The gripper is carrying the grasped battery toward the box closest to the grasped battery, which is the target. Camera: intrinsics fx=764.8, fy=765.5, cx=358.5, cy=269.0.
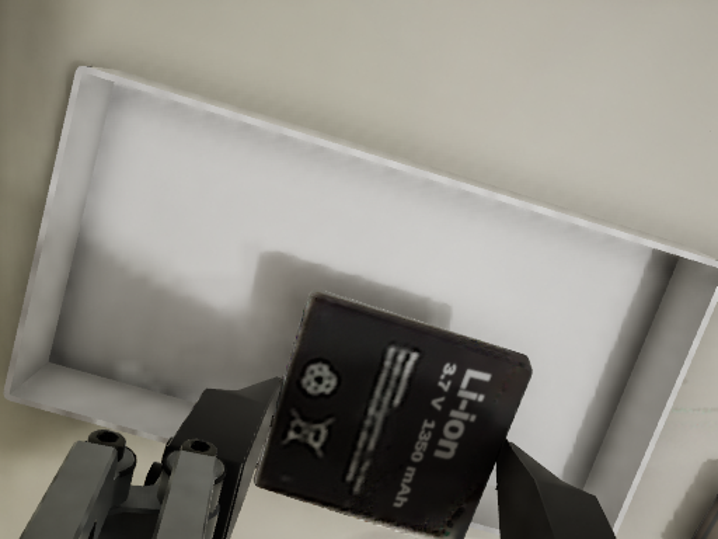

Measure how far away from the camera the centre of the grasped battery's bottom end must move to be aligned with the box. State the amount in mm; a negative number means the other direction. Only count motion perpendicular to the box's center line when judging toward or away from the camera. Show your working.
Leading end at (388, 415), box at (359, 333)
Gap along the axis ≈ 8.0 mm
Pushed straight in, it lands at (387, 402)
Its miss has a component of 70.2 px further from the camera
Scale that way ≈ 3.84 px/mm
Offset = 70.2 / 3.84 = 18.3 mm
=> -18.3
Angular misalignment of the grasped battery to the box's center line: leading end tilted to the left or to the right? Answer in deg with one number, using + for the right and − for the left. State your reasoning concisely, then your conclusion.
Leading end at (388, 415)
10 mm back along its center line: (386, 436)
If it were straight, that would be at (390, 433)
The difference has a component of 3.7 px to the left
At about 4.4 px/mm, that's 3.7 / 4.4 = 0.8 mm
Its rear end leans asin(0.8 / 10) = 5° that way, so its leading end points to the right
=> 5
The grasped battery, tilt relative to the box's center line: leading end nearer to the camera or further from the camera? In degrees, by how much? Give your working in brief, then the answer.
If it were straight, the grasped battery would be seen about 23° from end-on
It's seen about 29° from end-on
Its rear end leans 29 - 23 = 6° further from the camera, so its leading end points nearer to the camera
=> 6° nearer
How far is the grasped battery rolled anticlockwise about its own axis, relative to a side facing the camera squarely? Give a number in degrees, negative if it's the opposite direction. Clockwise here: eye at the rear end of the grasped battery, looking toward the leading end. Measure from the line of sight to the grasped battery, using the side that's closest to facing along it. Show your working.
Across its leading end, its midline runs from (282, 382) to (493, 448)
Square to the camera, that would run from (278, 403) to (499, 427)
So it's rolled about 13° clockwise
=> -13
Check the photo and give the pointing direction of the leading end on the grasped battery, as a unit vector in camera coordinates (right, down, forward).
[0.08, -0.31, 0.95]
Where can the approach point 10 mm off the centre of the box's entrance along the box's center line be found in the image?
(359, 346)
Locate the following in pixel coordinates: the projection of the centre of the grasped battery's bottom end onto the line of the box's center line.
(359, 343)
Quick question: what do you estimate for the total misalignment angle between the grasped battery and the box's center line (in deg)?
7
